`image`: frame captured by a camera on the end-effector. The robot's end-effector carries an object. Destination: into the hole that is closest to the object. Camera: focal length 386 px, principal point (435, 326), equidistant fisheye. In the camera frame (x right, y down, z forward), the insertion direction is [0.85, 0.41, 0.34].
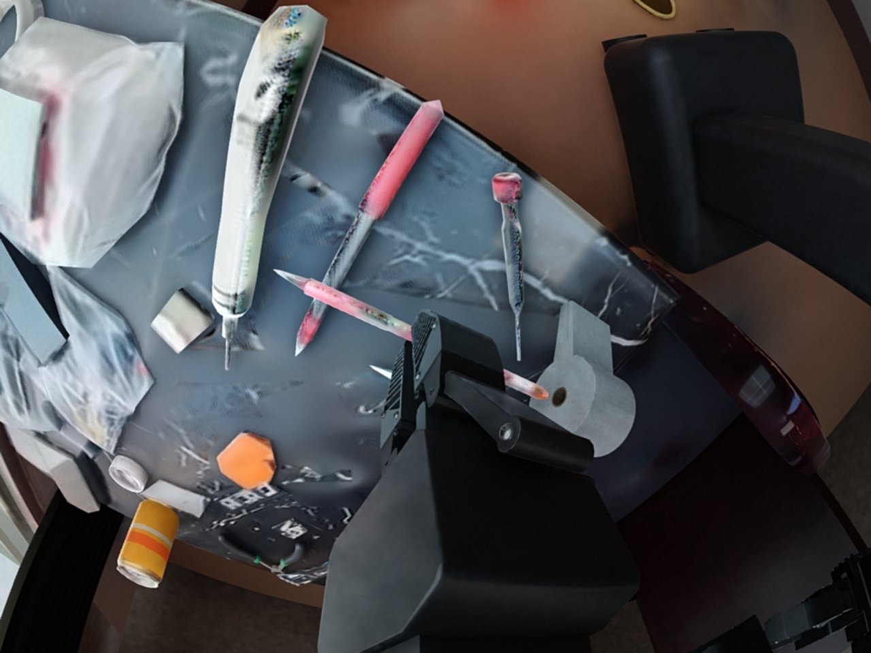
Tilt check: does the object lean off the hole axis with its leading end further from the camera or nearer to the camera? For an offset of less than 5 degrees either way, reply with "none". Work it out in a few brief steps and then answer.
Leading end at (546, 396)
50 mm back along its center line: (469, 361)
If it were straight, that would be at (476, 363)
The difference has a component of 7.9 px further from the camera
At about 0.89 px/mm, that's 7.9 / 0.89 = 8.9 mm
Its back end leans asin(8.9 / 50) = 10° that way, so its leading end points nearer to the camera
So: Nearer
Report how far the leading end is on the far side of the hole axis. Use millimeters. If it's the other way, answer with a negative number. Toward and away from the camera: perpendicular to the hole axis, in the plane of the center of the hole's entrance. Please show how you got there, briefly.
Leading end at (546, 396), hole at (559, 397)
Gap along the axis ≈ 6.2 mm
Pushed straight in, it lands at (554, 399)
Its miss has a component of 3.8 px further from the camera
Scale that way ≈ 1.12 px/mm
Offset = 3.8 / 1.12 = 3.4 mm
So: +3.4
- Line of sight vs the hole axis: 49 degrees
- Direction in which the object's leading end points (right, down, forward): [0.89, 0.42, 0.17]
